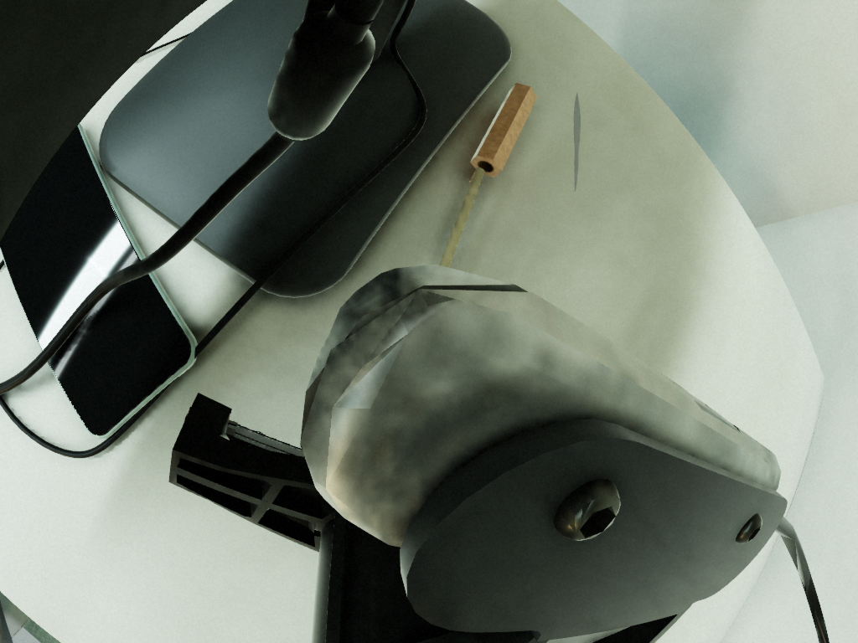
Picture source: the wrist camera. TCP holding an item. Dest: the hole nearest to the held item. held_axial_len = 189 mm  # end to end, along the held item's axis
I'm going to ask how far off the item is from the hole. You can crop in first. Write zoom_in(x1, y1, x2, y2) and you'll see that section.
zoom_in(420, 120, 520, 220)
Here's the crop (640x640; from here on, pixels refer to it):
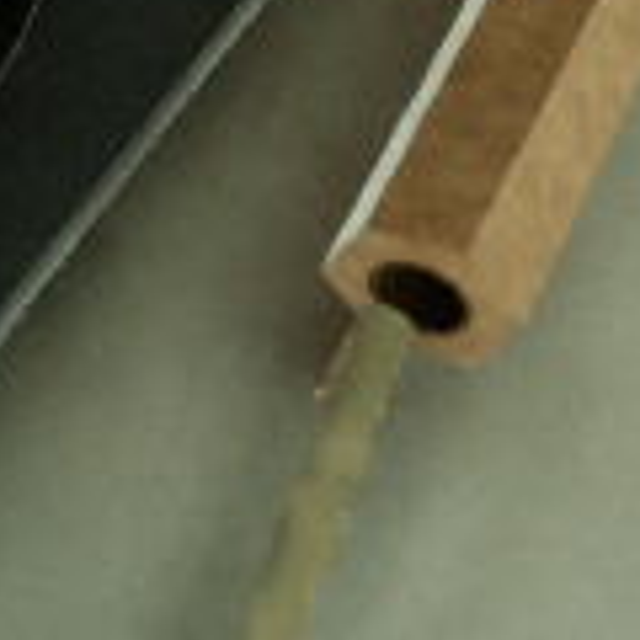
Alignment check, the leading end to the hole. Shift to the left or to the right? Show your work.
Leading end at [387, 319], hole at [419, 299]
Gap along the axis ≈ 2.7 mm
Pushed straight in, it lands at [400, 295]
Its miss has a component of 19.3 px to the left
Scale that way ≈ 12.73 px/mm
Offset = 19.3 / 12.73 = 1.5 mm
So: Right
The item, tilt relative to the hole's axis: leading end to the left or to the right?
Left
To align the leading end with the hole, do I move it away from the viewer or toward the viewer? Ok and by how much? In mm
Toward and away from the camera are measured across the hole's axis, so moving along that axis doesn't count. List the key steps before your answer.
Leading end at [387, 319], hole at [419, 299]
Gap along the axis ≈ 2.7 mm
Pushed straight in, it lands at [400, 295]
Its miss has a component of 5.4 px away from the viewer
Scale that way ≈ 7.1 px/mm
Offset = 5.4 / 7.1 = 0.8 mm
So: Toward, 0.8 mm
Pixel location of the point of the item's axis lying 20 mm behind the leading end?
[306, 531]
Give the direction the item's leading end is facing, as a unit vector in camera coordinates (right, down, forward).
[0.35, -0.93, 0.11]
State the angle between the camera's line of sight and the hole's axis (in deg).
55°
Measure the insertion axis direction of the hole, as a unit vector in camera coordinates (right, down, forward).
[0.43, -0.88, 0.20]
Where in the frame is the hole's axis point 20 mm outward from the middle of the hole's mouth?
[322, 490]
